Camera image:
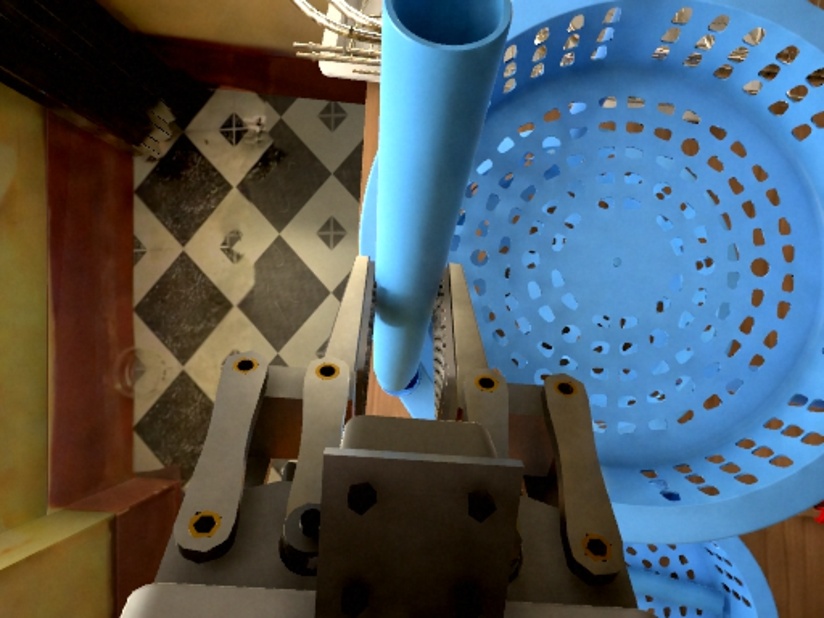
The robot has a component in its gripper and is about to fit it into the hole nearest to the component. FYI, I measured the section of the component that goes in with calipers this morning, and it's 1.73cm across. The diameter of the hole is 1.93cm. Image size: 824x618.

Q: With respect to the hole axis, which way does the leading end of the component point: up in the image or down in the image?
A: Down
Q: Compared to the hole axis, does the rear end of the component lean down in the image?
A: No
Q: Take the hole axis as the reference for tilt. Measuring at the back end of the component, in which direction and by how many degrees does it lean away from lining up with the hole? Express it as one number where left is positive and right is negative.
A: -9°
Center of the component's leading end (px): (394,375)
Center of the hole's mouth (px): (399,374)
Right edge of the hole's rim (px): (418,374)
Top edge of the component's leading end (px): (393,359)
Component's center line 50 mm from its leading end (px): (398,341)
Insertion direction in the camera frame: [0.09, 0.06, 0.99]
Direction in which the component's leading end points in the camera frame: [-0.07, 0.39, 0.92]
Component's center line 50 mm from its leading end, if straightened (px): (379,382)
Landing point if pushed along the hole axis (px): (395,374)
